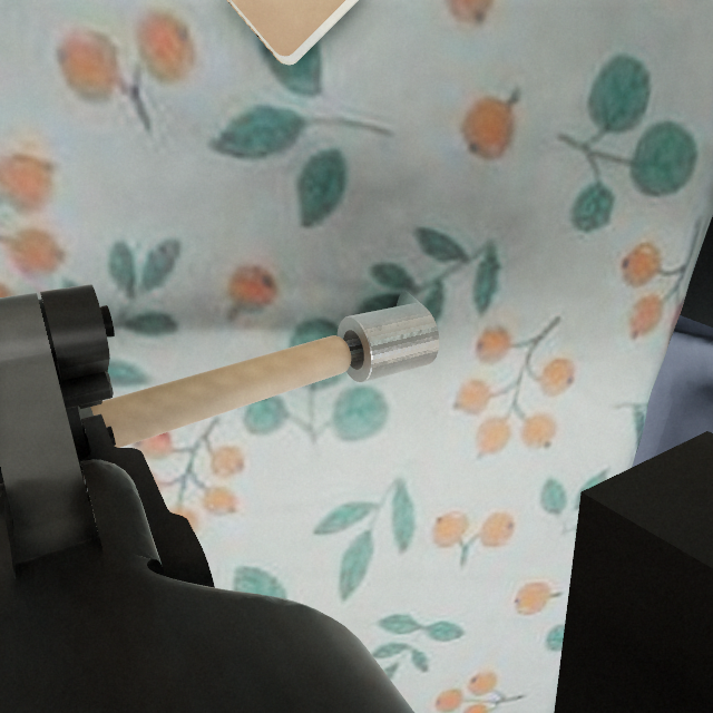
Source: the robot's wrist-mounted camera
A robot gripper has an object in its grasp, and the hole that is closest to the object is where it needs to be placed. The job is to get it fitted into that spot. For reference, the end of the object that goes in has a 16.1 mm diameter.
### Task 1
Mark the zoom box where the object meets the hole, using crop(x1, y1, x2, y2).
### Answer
crop(250, 280, 410, 440)
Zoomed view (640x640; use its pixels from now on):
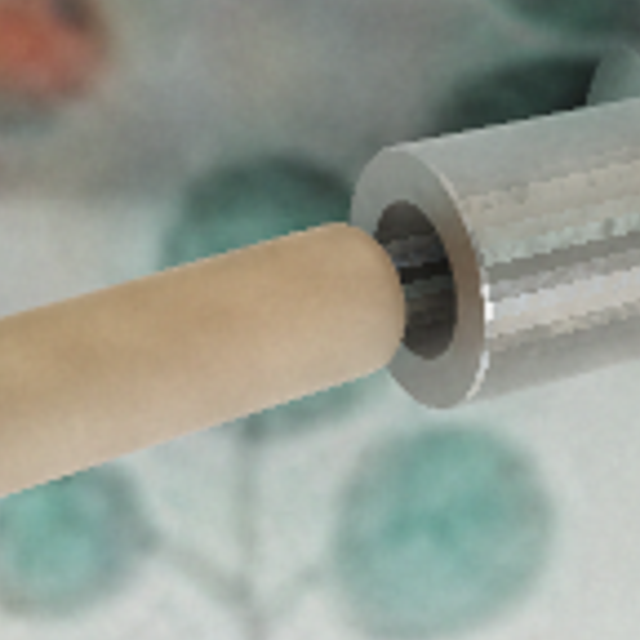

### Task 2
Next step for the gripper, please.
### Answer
Tilt the object's back end 3.3° toward the top of the picture and 6.3° further from the camera, pivoting on its leading end. Move the object 4 mm nearer to the camera. Then push it straight in.

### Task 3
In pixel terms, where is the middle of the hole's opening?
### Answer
(414, 280)

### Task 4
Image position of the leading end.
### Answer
(380, 289)

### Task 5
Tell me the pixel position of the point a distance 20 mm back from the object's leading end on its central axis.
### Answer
(220, 338)

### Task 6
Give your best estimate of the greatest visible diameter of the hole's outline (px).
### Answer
161

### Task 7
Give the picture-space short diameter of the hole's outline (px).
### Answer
76

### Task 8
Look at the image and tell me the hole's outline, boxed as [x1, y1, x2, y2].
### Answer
[373, 200, 456, 359]

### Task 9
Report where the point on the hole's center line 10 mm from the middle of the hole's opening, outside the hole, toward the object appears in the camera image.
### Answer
(329, 300)

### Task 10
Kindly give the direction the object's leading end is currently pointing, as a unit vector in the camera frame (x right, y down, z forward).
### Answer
[0.78, -0.25, 0.57]

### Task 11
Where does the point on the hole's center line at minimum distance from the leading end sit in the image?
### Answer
(396, 284)

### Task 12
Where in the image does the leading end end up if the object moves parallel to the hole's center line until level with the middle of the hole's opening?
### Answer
(397, 285)

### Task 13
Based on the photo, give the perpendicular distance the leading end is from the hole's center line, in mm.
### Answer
4
